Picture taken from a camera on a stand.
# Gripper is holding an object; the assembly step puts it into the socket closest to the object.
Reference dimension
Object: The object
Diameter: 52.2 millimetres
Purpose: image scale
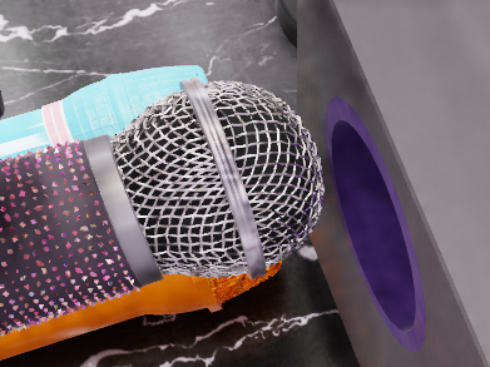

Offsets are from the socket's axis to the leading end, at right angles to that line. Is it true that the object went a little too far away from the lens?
Yes
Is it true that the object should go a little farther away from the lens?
No
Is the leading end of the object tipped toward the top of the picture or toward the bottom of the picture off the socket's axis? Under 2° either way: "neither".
neither
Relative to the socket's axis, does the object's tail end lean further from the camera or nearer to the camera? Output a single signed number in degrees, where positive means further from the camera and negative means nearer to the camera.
-1
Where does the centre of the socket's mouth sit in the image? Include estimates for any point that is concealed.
(370, 229)
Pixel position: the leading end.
(316, 154)
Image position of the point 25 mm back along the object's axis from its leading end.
(226, 181)
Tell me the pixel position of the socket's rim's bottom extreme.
(401, 330)
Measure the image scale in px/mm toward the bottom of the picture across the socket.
4.0
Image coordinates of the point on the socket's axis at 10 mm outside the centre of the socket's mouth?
(332, 241)
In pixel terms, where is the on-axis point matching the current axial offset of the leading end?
(355, 233)
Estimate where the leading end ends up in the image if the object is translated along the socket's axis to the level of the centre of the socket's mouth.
(330, 150)
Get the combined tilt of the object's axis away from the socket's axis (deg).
2
